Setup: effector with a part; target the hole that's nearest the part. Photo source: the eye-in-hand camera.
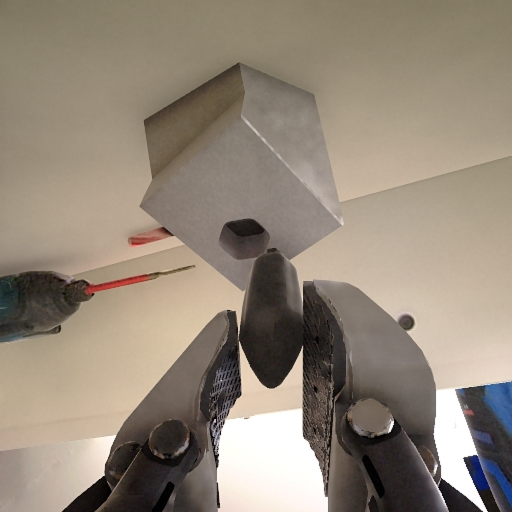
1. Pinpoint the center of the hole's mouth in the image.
(244, 239)
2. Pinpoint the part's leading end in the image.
(272, 253)
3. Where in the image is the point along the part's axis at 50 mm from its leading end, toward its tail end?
(271, 363)
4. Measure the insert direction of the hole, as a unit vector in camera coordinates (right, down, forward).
[0.04, -0.61, 0.79]
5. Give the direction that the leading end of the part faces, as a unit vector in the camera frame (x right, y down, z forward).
[0.04, -0.60, 0.80]
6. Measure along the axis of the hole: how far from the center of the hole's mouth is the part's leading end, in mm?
4.3 mm
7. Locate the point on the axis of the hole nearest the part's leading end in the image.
(243, 246)
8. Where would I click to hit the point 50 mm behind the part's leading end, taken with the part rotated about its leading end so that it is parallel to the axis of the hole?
(270, 365)
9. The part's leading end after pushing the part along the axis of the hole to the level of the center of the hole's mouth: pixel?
(272, 246)
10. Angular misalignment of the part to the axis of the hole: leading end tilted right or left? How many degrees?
0°
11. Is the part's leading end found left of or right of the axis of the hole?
right
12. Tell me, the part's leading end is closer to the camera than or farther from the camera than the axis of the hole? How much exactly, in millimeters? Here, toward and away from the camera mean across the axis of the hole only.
farther, 2.3 mm
